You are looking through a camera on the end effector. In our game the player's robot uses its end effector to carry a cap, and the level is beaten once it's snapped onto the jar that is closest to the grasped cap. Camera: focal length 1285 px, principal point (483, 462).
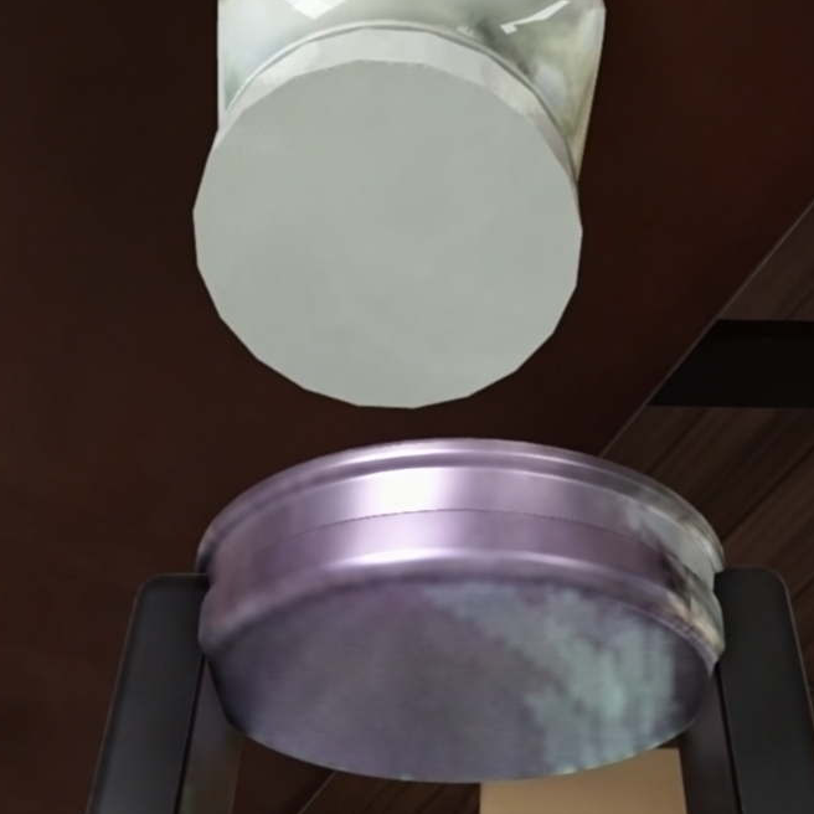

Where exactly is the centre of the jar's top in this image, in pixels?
(388, 250)
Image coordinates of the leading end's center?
(461, 580)
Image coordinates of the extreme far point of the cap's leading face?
(444, 688)
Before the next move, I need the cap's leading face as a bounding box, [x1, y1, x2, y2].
[197, 432, 723, 686]
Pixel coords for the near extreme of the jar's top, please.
(396, 59)
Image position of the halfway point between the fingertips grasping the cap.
(461, 620)
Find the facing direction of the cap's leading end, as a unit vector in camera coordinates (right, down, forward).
[-0.01, -0.83, 0.56]
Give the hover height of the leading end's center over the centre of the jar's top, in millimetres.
33
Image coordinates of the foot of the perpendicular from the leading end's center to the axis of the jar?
(364, 450)
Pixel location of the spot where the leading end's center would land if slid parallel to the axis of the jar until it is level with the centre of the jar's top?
(465, 367)
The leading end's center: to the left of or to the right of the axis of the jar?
Right
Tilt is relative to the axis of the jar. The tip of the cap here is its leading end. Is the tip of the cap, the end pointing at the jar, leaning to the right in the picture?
No
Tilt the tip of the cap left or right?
Right
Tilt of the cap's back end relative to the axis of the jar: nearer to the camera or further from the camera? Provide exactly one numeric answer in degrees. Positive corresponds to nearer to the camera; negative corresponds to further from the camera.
-18
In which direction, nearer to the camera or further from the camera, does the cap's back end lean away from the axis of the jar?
Further
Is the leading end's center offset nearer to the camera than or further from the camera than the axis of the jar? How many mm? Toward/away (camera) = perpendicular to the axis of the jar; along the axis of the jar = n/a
13 mm further
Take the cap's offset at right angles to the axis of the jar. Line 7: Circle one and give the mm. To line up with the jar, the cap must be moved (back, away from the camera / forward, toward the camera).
Forward, toward the camera, 13 mm
